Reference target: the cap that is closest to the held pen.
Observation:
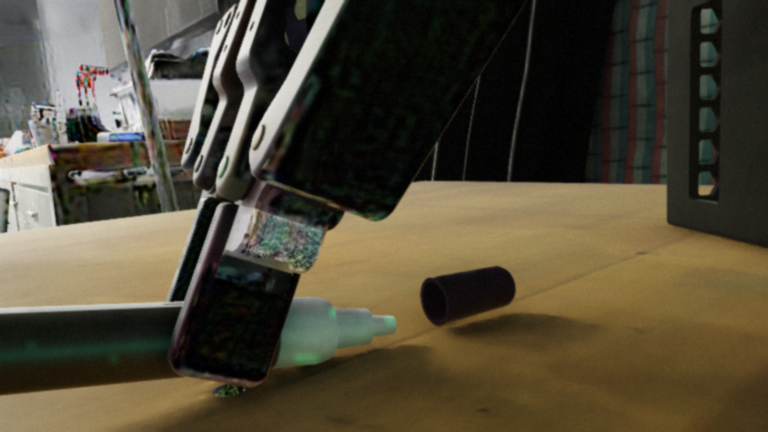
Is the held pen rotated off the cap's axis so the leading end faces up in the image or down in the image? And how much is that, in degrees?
9 degrees down
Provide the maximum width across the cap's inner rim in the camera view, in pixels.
40
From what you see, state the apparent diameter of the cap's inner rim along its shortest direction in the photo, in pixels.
22
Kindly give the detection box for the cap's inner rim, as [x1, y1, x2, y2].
[422, 281, 446, 321]
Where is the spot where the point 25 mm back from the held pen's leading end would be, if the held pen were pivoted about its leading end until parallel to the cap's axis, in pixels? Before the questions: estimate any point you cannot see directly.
(310, 345)
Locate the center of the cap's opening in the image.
(434, 301)
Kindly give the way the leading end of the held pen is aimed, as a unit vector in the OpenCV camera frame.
[0.87, 0.04, 0.49]
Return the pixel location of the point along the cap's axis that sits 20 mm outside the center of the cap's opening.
(375, 315)
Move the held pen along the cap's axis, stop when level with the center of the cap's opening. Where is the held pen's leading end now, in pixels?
(435, 313)
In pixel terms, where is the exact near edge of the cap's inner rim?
(445, 298)
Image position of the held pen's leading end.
(392, 324)
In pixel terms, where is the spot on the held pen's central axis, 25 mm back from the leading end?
(309, 330)
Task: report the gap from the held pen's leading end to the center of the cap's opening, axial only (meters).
0.015
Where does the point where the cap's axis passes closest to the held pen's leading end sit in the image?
(390, 312)
